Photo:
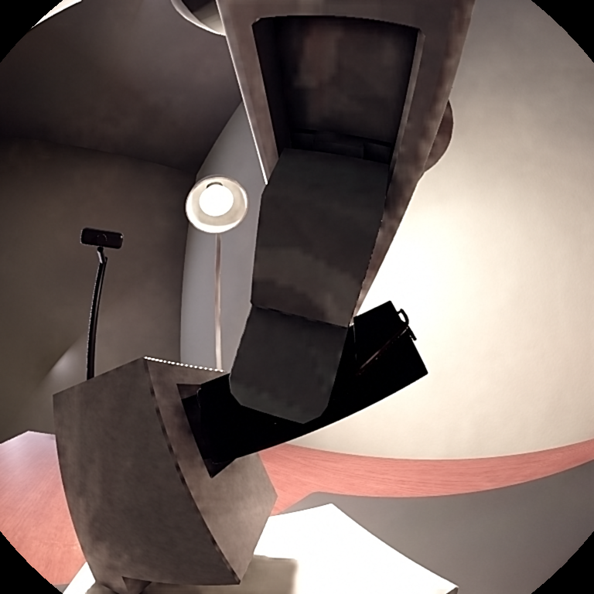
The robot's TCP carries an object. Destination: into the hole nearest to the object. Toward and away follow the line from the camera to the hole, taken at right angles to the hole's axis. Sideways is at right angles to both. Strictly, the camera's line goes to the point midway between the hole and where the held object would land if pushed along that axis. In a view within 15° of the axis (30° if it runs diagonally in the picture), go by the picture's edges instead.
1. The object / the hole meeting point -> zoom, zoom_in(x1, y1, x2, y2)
zoom_in(130, 220, 500, 590)
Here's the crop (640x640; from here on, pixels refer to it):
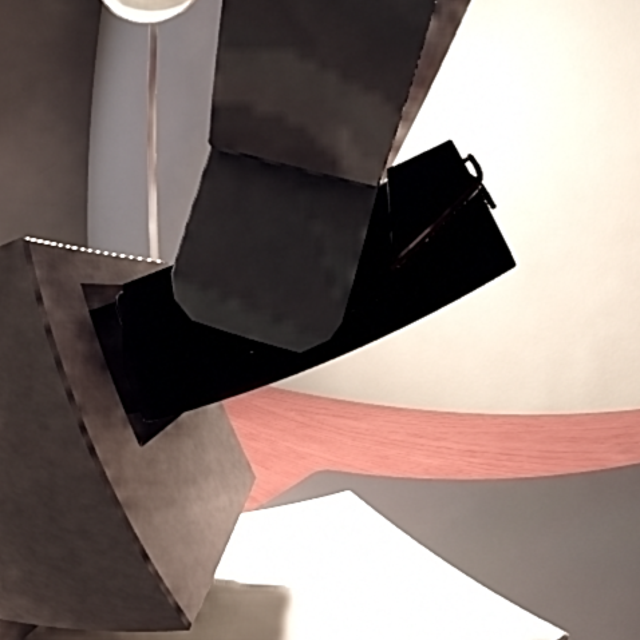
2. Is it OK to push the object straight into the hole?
No. Twist the object 2° counterclockwise, as seen from its back end. Then slide it straight in.
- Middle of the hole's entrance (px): (153, 351)
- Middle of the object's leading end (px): (157, 351)
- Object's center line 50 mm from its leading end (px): (435, 235)
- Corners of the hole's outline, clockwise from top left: (80, 283), (163, 284), (205, 394), (140, 448)
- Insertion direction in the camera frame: [-0.92, 0.38, -0.04]
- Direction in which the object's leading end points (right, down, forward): [-0.92, 0.40, -0.05]
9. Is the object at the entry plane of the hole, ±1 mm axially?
Yes
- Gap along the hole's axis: 0.1 cm
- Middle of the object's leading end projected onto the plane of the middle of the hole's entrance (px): (154, 352)
